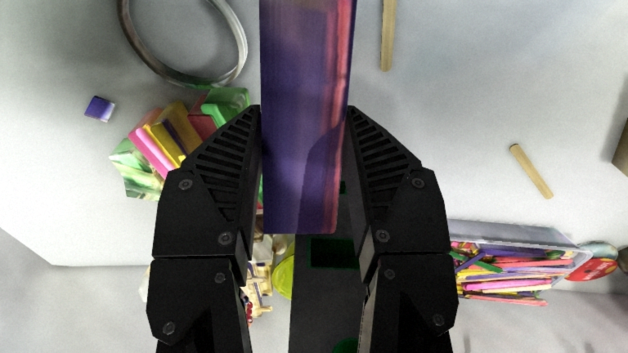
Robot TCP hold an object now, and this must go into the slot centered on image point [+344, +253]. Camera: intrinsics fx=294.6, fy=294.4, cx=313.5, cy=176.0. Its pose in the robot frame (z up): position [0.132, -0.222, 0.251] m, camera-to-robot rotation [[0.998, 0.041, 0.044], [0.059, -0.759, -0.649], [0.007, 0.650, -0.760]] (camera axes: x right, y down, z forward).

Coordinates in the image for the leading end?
[298, 224]

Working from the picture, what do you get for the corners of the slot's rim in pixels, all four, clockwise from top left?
[310, 238], [375, 241], [380, 269], [310, 266]

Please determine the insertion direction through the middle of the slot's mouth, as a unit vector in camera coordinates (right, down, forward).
[-0.08, 0.76, 0.65]

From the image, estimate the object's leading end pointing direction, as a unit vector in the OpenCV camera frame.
[-0.06, 0.83, 0.55]

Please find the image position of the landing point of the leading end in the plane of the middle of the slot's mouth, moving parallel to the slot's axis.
[297, 243]

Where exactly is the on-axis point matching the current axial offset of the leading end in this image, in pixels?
[348, 235]

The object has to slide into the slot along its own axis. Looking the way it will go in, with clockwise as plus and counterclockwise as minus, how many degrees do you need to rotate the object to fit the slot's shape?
+5°

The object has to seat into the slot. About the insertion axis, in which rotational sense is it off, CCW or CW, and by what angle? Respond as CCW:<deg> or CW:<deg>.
CCW:5

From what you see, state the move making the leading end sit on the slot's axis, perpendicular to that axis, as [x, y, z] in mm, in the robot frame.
[30.0, -0.6, 6.4]

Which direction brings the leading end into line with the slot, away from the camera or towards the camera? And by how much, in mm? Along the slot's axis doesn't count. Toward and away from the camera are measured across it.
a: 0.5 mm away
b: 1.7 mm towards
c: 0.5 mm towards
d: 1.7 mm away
b

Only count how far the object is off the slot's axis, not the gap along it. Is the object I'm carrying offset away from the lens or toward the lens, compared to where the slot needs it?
It's offset away from the lens.

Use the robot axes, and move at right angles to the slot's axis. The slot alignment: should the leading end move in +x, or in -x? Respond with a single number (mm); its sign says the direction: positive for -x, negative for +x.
-30.0

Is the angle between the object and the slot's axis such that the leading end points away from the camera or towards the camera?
towards

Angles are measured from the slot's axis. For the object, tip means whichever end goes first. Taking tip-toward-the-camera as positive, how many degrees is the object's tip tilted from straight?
7 degrees

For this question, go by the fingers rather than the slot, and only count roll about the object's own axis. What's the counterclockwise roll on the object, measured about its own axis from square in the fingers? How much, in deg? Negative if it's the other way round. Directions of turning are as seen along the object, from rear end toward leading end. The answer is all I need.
3

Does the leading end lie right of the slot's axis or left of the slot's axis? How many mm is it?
left, 30.6 mm

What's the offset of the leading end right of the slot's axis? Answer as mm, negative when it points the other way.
-30.6

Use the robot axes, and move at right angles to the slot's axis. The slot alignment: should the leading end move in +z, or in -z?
+z

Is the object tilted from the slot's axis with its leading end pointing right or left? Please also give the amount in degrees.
right, 2 degrees

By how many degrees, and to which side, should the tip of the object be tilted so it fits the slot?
2° to the left

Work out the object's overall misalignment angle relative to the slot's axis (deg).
7 degrees
